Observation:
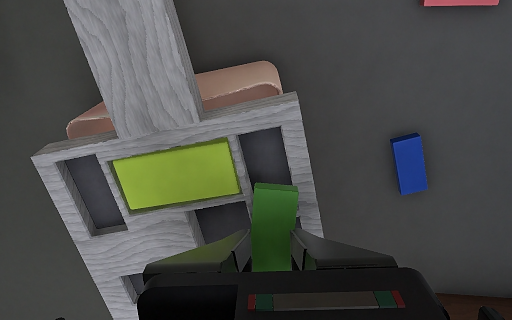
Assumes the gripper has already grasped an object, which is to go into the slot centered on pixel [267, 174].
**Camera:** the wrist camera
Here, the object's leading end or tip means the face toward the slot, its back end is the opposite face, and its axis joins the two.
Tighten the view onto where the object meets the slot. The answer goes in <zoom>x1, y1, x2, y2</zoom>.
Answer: <zoom>140, 40, 420, 320</zoom>
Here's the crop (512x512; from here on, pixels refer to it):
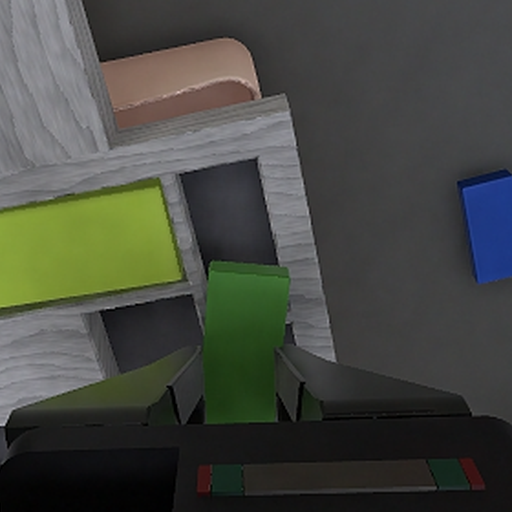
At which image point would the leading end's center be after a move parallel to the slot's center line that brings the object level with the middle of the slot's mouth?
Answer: [241, 301]
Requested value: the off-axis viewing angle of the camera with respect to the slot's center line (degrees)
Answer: 26.8°
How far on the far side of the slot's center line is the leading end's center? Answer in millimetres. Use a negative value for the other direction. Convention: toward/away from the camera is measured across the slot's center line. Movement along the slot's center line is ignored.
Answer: 17.3
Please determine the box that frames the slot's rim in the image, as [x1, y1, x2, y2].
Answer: [173, 157, 289, 323]
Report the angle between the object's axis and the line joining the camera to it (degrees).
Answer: 26.6°
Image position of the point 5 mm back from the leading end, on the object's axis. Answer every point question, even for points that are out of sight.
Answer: [242, 352]
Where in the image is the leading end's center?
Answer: [242, 343]
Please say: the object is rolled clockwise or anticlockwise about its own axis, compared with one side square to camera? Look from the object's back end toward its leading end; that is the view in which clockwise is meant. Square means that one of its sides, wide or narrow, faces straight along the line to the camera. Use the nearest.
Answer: clockwise
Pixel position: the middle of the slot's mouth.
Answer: [233, 245]
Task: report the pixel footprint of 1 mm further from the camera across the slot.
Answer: 3.4
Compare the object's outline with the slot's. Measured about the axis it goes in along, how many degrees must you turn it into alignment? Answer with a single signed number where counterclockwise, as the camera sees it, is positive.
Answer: +16.2 degrees
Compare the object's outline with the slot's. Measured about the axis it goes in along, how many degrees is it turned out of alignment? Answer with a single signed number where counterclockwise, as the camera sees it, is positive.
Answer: -16.2 degrees
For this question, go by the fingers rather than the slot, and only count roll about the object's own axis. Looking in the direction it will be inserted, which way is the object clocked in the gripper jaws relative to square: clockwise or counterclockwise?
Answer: Clockwise
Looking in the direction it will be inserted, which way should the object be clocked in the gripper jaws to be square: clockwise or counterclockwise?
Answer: Counterclockwise
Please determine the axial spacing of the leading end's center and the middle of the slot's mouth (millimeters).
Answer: 20.2 mm
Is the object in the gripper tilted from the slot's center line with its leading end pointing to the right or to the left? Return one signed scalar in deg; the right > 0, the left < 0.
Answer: 1.4
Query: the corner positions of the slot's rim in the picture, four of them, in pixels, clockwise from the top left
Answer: [173, 173], [257, 157], [289, 310], [212, 323]
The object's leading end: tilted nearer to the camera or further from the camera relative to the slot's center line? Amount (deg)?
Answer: further, 8.2°
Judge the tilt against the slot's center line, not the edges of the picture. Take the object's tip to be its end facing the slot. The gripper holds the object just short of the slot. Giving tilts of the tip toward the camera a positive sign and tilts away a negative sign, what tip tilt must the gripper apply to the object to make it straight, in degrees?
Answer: +8.2°
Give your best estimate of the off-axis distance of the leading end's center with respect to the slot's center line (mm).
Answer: 17.5 mm
